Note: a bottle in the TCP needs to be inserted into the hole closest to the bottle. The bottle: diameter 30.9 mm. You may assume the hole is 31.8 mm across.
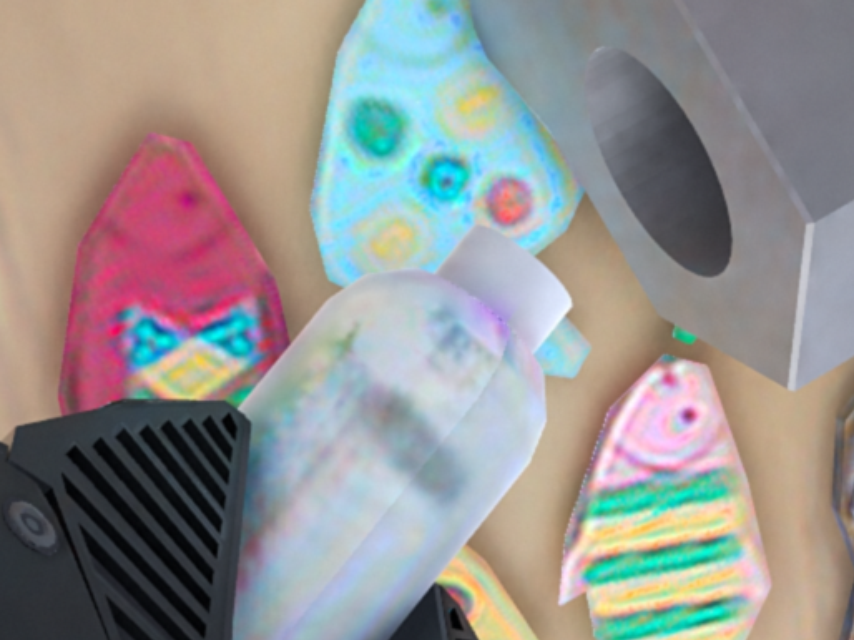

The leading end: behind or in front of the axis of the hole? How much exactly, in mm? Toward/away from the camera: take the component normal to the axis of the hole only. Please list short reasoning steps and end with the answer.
Leading end at (521, 267), hole at (655, 164)
Gap along the axis ≈ 22.4 mm
Pushed straight in, it lands at (676, 179)
Its miss has a component of 11.4 px toward the viewer
Scale that way ≈ 3.04 px/mm
Offset = 11.4 / 3.04 = 3.8 mm
Final answer: 3.8 mm in front
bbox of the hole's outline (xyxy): [584, 46, 732, 277]
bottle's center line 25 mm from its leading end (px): (391, 427)
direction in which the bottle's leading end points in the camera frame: [0.63, -0.77, 0.10]
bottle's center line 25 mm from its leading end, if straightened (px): (342, 368)
